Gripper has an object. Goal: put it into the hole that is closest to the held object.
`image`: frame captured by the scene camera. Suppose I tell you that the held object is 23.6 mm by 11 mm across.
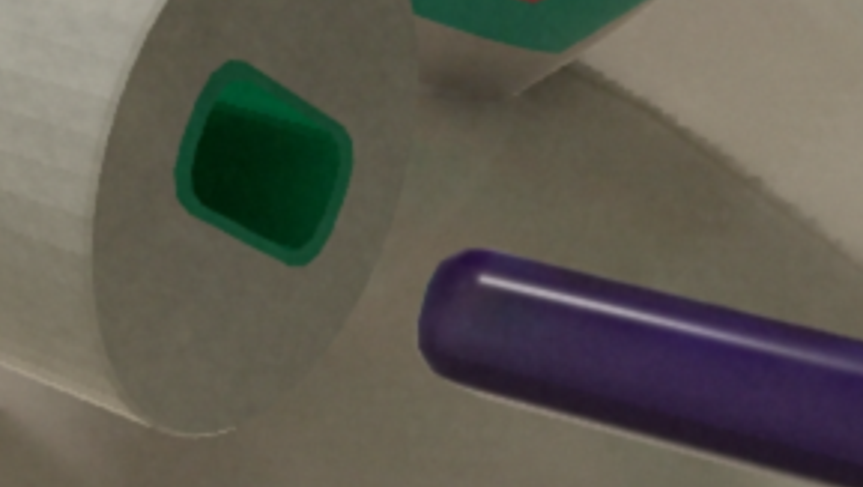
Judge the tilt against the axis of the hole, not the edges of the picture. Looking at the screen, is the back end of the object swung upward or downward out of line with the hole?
upward

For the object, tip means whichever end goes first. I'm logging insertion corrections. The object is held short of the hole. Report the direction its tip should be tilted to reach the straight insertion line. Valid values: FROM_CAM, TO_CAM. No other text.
FROM_CAM

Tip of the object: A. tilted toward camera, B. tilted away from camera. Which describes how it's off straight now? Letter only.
A

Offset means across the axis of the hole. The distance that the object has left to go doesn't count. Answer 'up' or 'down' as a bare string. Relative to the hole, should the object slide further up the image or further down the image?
up

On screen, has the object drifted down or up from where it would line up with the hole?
Down

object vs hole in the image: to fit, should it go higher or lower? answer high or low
high

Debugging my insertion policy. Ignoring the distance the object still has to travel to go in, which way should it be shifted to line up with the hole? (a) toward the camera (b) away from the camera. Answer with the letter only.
b

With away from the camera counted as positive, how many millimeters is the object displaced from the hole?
-6.1 mm

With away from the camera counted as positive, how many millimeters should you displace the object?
6.1 mm
